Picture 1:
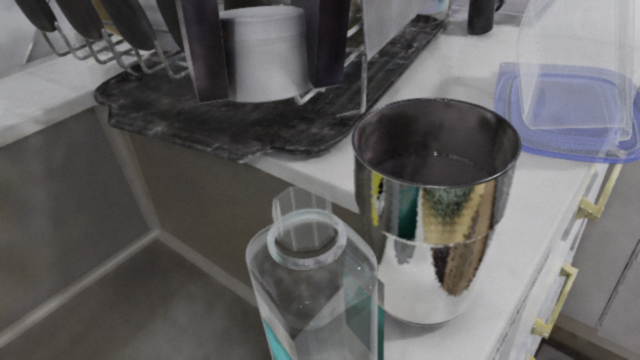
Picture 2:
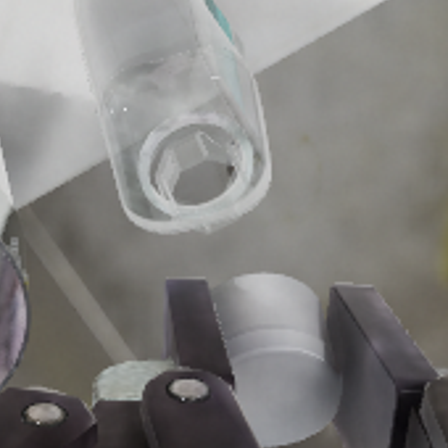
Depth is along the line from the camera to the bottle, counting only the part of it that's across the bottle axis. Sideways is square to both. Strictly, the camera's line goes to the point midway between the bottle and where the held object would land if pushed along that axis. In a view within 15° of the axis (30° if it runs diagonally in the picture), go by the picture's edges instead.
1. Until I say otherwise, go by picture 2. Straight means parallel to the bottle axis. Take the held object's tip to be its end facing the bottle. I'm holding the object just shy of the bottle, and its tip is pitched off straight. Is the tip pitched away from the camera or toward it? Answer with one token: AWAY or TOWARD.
TOWARD
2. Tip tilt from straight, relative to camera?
7° toward the camera.
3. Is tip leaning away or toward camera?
toward
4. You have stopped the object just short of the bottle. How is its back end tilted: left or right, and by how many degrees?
Left, 8°
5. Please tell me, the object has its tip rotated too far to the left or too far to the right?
Too far to the right.
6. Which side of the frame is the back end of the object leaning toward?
Left
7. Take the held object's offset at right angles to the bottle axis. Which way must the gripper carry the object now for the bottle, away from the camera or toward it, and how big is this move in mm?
Toward the camera, 9 mm.
